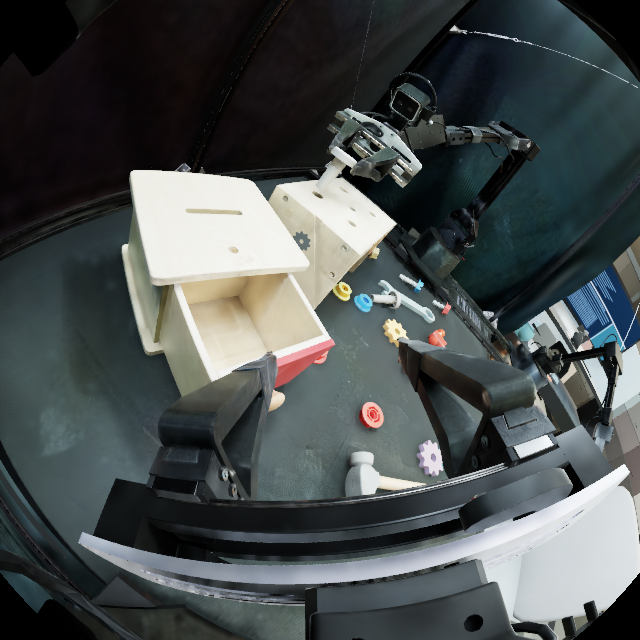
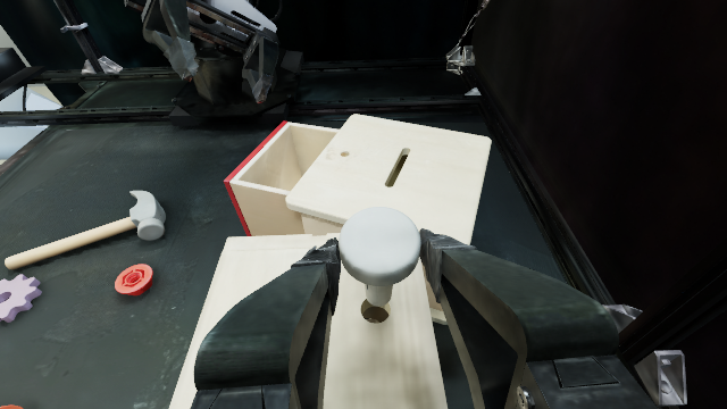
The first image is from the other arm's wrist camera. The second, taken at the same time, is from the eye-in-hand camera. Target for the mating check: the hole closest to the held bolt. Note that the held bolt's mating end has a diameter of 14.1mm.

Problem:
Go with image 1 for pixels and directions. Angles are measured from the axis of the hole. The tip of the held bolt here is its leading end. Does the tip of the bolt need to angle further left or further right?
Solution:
Further right
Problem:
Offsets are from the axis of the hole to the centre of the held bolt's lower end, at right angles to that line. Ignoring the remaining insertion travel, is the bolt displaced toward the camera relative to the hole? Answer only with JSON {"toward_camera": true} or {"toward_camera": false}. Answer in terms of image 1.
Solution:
{"toward_camera": true}
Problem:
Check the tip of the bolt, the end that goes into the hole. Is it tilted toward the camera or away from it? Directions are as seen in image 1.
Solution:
Toward the camera
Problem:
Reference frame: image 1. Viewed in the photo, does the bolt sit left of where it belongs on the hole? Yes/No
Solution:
Yes
